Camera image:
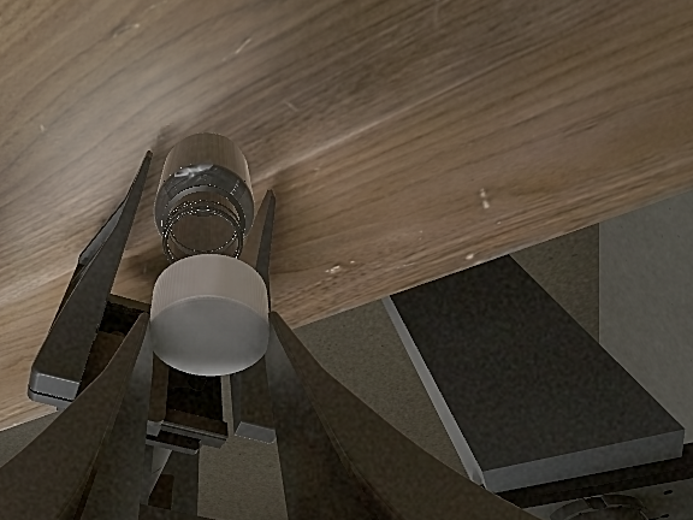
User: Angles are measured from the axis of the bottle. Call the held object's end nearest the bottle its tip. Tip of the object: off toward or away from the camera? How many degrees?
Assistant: Toward, 9.0°
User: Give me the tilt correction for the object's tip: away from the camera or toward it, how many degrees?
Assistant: Away from the camera, 9.0°
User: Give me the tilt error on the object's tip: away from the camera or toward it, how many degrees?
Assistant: Toward the camera, 9.0°
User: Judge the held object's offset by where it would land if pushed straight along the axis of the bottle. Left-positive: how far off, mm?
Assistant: -3.1 mm
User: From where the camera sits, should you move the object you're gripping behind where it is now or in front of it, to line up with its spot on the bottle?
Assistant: Behind
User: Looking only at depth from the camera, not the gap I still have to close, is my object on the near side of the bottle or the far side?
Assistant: It's on the near side.
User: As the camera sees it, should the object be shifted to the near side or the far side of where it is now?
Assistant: the far side
